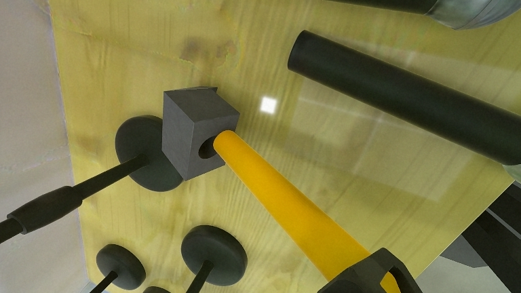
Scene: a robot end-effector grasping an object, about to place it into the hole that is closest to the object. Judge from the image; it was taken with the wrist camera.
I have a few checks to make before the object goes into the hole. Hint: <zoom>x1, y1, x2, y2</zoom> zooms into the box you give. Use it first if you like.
<zoom>180, 100, 320, 240</zoom>
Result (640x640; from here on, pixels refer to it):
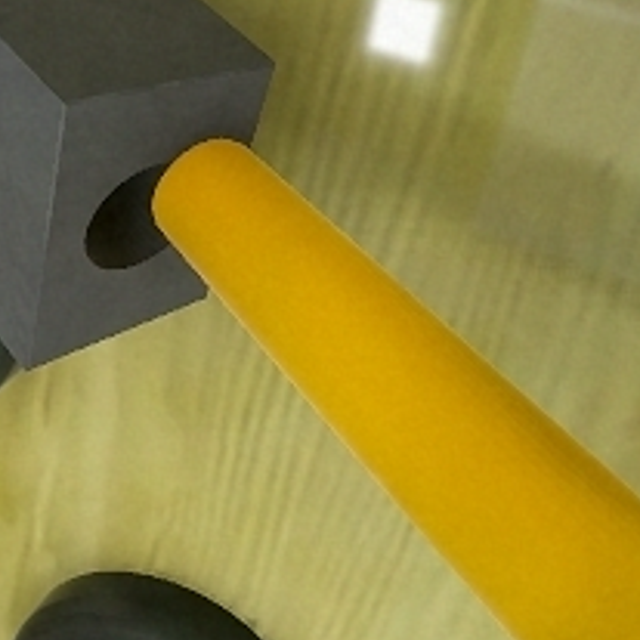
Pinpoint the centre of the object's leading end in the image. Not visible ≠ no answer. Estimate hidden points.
[197, 181]
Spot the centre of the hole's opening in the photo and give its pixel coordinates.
[144, 217]
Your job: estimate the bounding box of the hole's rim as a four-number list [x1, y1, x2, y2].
[84, 162, 200, 270]
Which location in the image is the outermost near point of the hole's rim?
[113, 189]
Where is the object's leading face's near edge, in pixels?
[174, 155]
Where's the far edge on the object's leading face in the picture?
[217, 204]
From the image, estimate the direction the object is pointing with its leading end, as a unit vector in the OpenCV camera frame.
[-0.67, -0.61, 0.43]
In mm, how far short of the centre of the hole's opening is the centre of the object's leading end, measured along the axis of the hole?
0.8 mm
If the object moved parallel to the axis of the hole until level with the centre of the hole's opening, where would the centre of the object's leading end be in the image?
[195, 179]
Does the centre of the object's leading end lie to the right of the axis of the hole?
Yes
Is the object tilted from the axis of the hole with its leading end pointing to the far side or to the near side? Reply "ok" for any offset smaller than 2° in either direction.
ok
